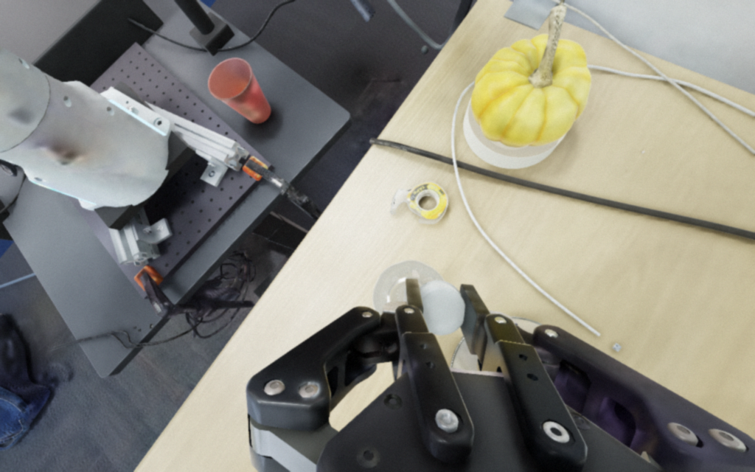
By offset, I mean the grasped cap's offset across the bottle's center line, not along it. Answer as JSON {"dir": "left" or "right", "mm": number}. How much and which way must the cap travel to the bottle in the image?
{"dir": "left", "mm": 17.5}

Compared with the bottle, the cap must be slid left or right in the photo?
Left

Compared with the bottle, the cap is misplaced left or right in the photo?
Right

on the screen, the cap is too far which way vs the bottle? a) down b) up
a

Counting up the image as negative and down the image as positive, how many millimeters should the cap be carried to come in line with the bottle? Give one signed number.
-2.4 mm

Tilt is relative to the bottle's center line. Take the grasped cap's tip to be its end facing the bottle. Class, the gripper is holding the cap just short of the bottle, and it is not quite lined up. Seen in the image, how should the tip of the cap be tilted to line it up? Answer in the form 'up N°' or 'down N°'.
down 14°
